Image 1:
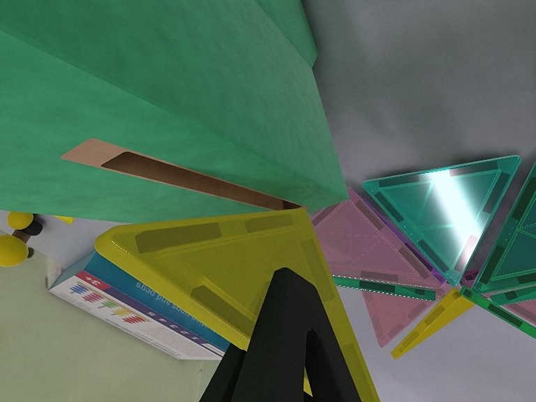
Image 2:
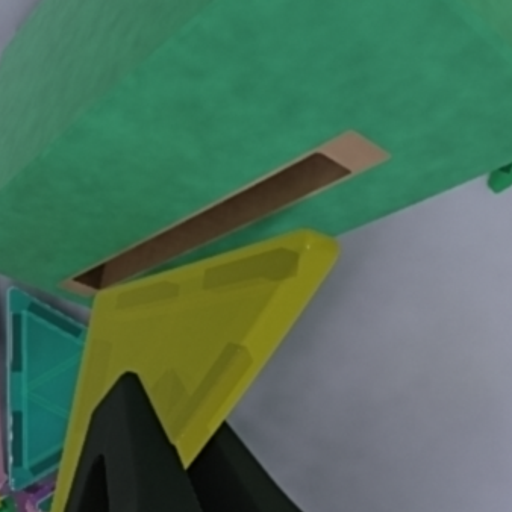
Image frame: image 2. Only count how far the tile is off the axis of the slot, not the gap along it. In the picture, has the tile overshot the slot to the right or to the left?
It has overshot to the right.

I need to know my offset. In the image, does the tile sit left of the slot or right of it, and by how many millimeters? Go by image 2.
Right of it, 1.8 mm

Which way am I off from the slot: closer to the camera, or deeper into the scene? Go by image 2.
Closer to the camera.

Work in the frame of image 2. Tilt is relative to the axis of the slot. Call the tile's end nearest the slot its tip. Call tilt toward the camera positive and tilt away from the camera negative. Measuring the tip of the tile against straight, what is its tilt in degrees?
+9°

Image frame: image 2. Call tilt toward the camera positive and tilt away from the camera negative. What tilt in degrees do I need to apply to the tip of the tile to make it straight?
-9°

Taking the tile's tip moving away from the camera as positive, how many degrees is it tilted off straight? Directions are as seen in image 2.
-9°
